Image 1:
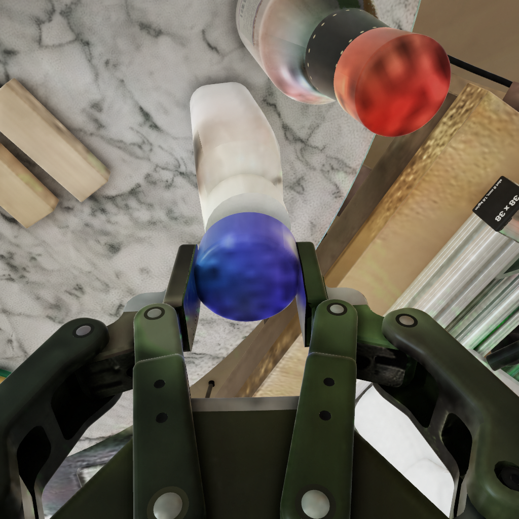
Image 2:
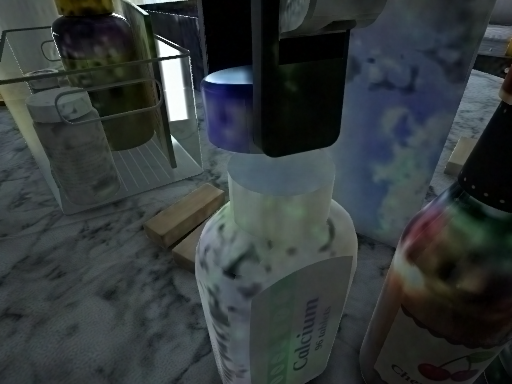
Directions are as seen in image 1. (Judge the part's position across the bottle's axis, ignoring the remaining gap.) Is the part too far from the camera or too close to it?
Too far from the camera, by 3 mm.
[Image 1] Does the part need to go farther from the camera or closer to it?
Closer to the camera, by 3 mm.
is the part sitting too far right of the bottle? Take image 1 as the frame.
no
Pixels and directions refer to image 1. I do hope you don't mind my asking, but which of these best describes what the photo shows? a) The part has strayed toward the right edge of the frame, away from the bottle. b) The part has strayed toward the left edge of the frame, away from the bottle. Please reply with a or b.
b
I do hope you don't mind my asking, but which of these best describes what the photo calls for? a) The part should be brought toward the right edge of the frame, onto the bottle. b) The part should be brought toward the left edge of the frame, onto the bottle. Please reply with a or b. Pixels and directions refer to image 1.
a
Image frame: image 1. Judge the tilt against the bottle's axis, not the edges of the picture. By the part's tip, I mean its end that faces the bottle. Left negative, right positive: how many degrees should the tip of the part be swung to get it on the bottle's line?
-8°
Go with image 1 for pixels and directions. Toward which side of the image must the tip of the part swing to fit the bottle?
Left
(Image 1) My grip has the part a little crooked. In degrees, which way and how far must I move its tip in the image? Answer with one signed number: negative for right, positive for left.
8°
